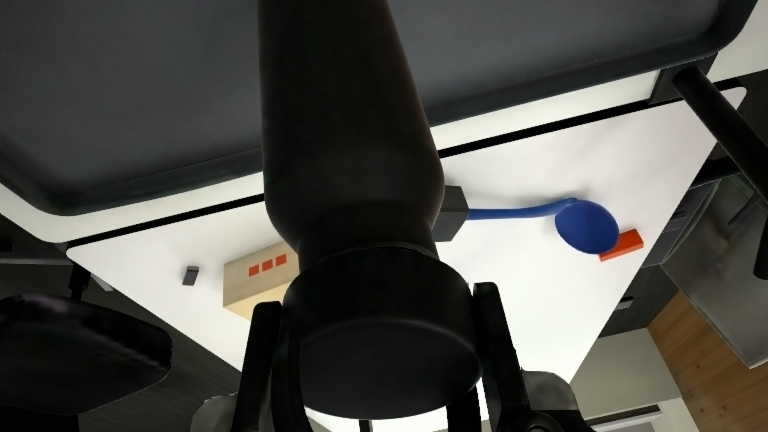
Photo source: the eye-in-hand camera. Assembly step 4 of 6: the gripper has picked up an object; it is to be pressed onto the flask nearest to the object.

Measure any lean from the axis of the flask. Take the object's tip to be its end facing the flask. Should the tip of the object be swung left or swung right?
It should be swung left.
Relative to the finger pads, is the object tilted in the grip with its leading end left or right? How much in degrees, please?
0.3° left
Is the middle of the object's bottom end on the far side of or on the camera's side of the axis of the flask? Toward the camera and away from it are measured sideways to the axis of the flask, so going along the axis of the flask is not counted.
Camera's side
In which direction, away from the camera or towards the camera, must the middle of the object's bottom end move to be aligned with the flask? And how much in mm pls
15.1 mm away
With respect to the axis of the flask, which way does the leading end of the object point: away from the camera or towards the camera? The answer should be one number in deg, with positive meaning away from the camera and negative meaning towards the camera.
10.4
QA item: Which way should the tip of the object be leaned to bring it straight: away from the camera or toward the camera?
The tip should be leaned 10.4° toward the camera.
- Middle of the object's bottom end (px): (377, 309)
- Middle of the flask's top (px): (372, 280)
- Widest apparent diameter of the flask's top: 142 px
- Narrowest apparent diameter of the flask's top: 66 px
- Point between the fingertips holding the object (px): (376, 295)
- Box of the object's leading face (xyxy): [282, 246, 471, 355]
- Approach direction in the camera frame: [-0.17, -0.80, 0.57]
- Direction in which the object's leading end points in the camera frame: [-0.04, -0.70, 0.71]
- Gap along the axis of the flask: 18.0 mm
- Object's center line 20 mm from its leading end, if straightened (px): (389, 371)
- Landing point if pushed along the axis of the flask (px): (369, 260)
